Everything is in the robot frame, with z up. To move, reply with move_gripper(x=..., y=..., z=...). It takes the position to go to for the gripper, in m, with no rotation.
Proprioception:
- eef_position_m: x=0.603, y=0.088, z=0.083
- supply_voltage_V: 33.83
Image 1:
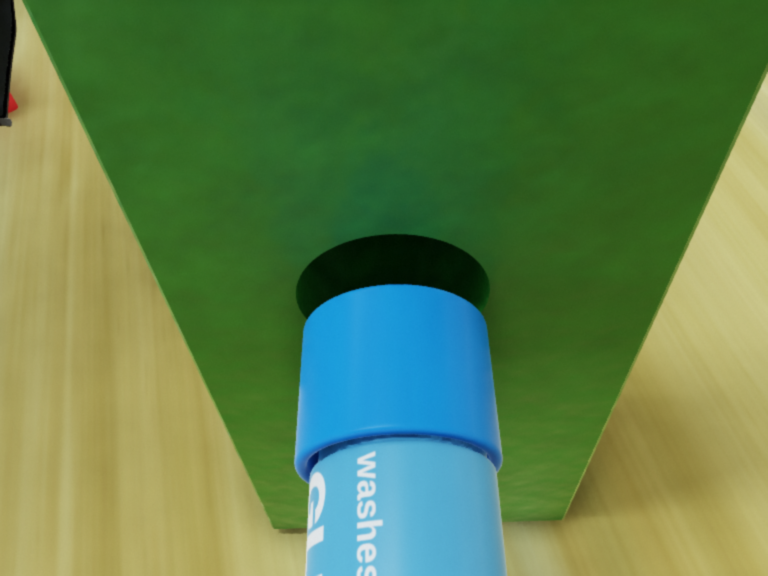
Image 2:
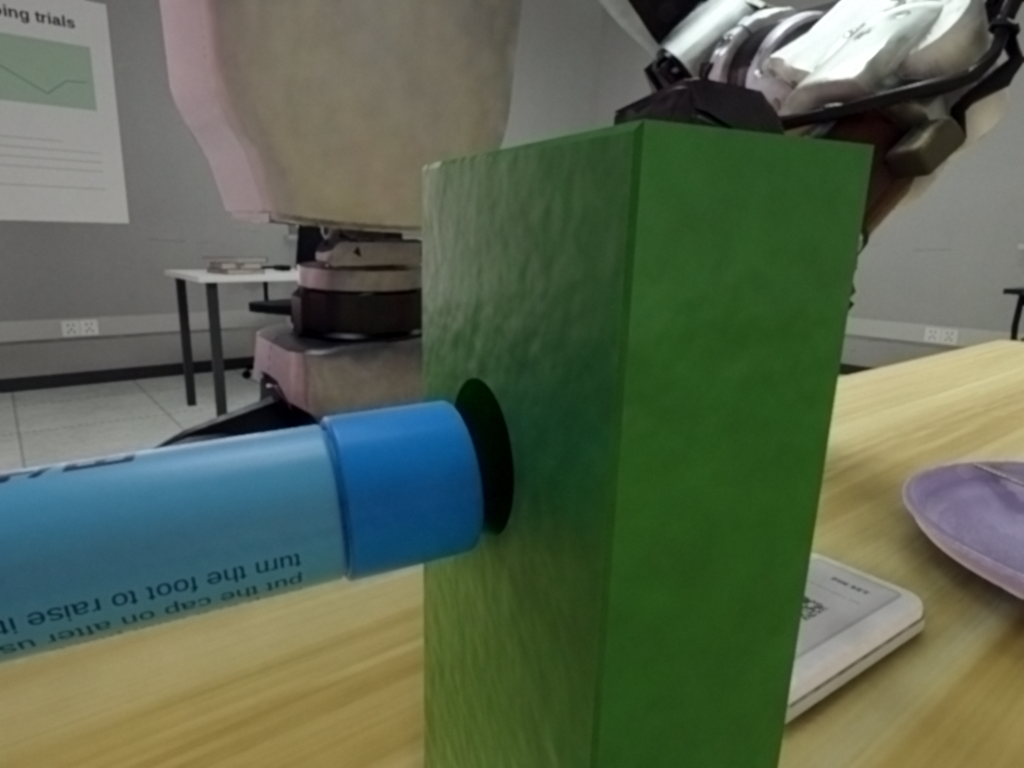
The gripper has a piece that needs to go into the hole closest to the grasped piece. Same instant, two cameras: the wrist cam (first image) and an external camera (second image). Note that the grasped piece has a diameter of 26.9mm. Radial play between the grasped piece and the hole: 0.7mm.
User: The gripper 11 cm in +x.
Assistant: move_gripper(x=0.713, y=0.088, z=0.083)
